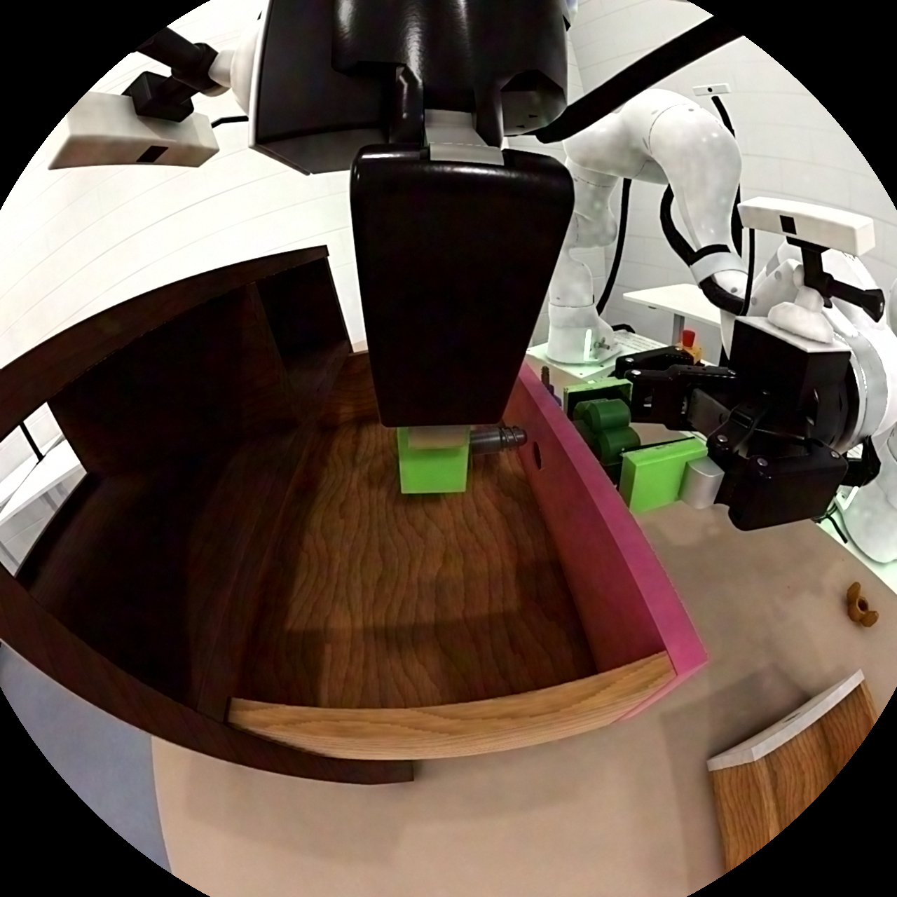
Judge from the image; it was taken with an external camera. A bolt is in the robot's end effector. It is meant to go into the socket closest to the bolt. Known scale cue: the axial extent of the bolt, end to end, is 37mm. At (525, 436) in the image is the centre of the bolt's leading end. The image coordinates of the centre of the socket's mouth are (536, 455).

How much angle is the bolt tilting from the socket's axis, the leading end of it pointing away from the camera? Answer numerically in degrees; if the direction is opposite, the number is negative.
+3
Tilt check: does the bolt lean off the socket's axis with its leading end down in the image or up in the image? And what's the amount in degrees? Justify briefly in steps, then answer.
Leading end at (525, 436)
20 mm back along its center line: (475, 442)
If it were straight, that would be at (475, 444)
The difference has a component of 1.8 px up in the image
At about 2.59 px/mm, that's 1.8 / 2.59 = 0.7 mm
Its back end leans asin(0.7 / 20) = 2° that way, so its leading end points down in the image
Answer: 2° down
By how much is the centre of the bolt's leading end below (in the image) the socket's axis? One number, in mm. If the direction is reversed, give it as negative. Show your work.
Leading end at (525, 436), socket at (536, 455)
Gap along the axis ≈ 4.3 mm
Pushed straight in, it lands at (536, 434)
Its miss has a component of 20.6 px up in the image
Scale that way ≈ 2.48 px/mm
Offset = 20.6 / 2.48 = 8.3 mm
Answer: -8.3
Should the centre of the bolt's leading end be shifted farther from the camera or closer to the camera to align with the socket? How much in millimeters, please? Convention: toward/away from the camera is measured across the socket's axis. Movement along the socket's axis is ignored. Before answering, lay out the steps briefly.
Leading end at (525, 436), socket at (536, 455)
Gap along the axis ≈ 4.3 mm
Pushed straight in, it lands at (536, 434)
Its miss has a component of 3.2 px closer to the camera
Scale that way ≈ 0.59 px/mm
Offset = 3.2 / 0.59 = 5.4 mm
Answer: 5.4 mm farther
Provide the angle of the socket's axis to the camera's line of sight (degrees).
76
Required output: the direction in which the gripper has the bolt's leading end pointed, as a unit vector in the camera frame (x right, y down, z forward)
[0.99, -0.12, 0.05]
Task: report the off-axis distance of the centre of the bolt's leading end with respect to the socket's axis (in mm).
9.9
